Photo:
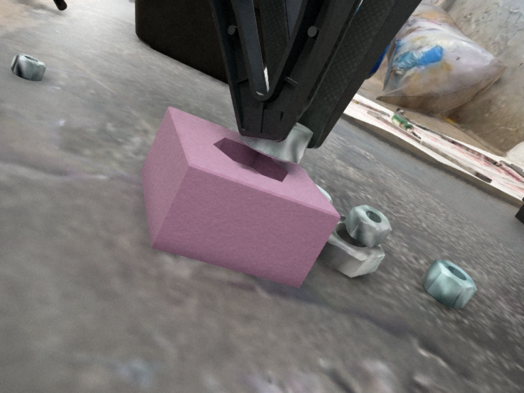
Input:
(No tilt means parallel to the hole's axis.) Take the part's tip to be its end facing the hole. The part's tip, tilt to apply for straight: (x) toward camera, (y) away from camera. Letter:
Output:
y

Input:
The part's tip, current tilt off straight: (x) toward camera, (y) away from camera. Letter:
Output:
x

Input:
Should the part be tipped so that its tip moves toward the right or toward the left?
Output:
Its tip should move toward the left.

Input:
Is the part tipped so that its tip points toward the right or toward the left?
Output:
Its tip points toward the right.

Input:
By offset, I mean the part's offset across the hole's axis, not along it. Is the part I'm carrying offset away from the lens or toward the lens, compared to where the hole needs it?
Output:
It's offset away from the lens.

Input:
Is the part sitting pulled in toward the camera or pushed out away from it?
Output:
Pushed out away from the camera, 7.5 mm.

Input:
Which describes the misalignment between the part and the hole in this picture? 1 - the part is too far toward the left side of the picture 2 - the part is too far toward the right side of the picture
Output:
2

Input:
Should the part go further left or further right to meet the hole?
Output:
left

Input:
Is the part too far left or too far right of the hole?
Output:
right
